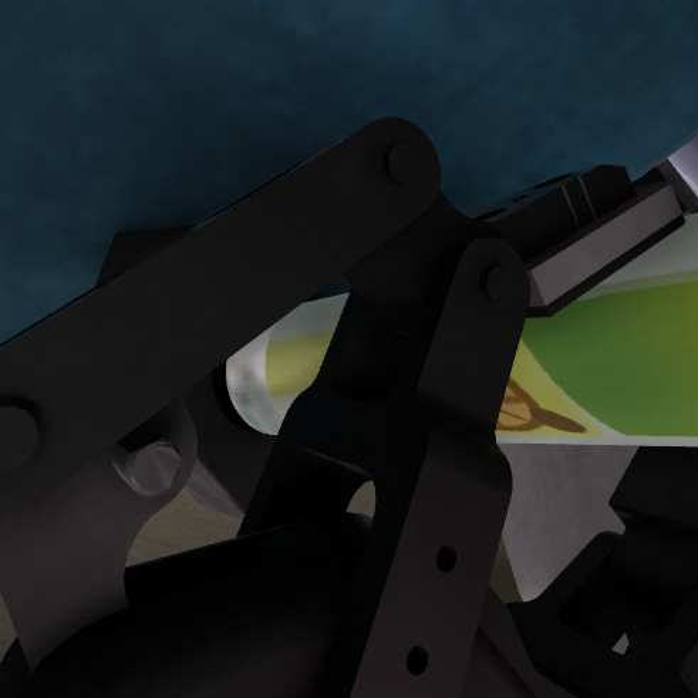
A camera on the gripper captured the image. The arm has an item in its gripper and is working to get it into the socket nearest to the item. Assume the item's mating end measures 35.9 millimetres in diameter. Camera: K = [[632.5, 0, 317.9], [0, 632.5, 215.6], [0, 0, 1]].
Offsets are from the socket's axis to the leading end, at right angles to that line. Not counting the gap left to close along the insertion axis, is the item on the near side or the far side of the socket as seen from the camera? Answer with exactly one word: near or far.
near

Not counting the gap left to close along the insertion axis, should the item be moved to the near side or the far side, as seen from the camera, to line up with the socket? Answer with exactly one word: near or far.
far

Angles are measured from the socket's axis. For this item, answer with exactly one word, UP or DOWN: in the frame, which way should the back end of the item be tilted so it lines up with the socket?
DOWN

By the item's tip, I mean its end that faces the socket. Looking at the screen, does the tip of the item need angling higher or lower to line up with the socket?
Higher

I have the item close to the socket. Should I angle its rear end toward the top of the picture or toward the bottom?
Bottom

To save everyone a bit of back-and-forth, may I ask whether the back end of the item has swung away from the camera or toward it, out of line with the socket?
Away

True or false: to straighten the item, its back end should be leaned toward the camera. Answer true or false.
true
